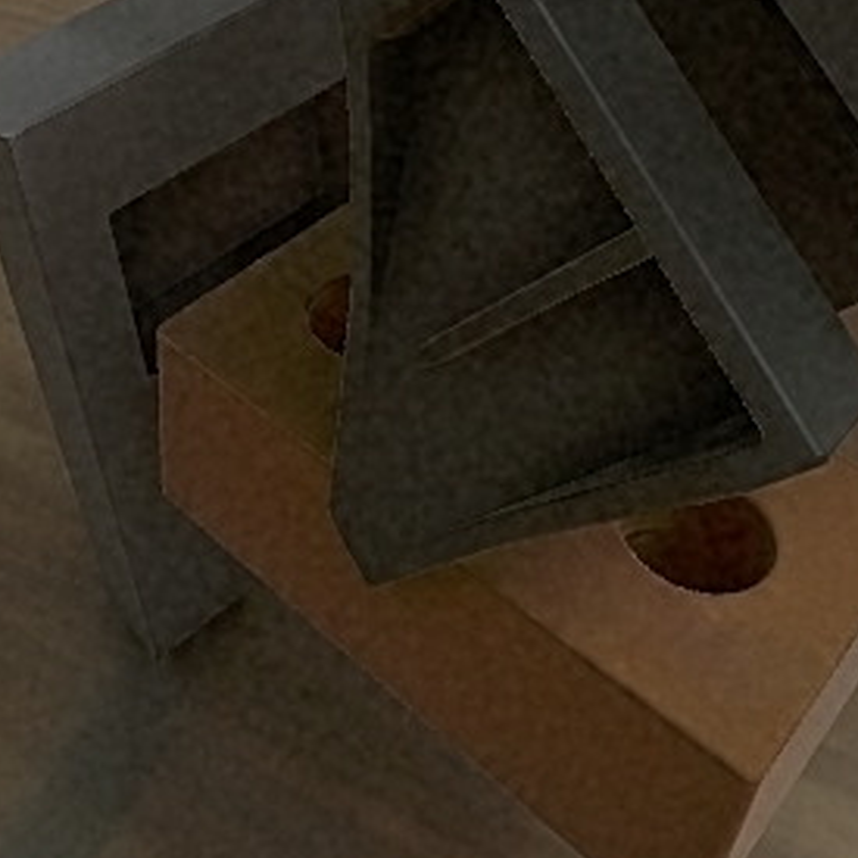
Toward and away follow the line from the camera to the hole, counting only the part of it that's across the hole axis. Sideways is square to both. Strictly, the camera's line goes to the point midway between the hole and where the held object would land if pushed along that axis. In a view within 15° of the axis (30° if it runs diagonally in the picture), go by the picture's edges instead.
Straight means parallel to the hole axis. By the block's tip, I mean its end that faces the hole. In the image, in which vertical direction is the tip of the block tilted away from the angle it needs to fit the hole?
Down
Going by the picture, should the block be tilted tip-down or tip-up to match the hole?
tip-up
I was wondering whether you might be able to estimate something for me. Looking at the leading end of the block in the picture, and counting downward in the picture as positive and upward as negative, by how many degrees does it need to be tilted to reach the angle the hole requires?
-5.2°
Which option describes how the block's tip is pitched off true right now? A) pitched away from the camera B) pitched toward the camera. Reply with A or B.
B
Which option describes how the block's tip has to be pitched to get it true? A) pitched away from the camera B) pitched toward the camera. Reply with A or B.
A
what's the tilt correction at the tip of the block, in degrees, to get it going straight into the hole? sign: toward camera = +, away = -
-6.2°
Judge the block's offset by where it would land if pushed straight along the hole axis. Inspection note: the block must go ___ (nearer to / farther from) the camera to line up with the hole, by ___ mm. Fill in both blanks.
Nearer to, 10.5 mm
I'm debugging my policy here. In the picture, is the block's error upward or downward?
Downward
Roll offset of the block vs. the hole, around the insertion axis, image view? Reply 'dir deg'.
cw 8.3
